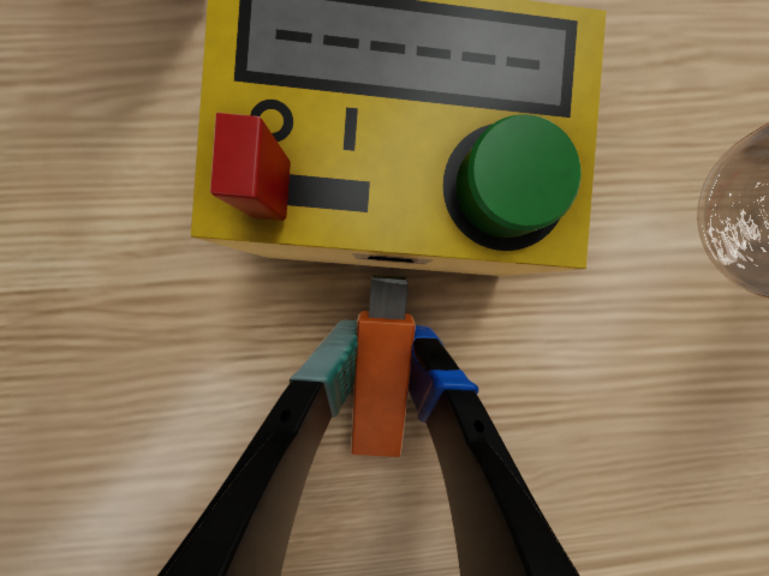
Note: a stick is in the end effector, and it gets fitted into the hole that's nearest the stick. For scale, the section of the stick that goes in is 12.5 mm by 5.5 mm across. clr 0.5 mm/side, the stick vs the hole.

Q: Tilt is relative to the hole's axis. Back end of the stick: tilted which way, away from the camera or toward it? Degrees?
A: Away from the camera, 14°
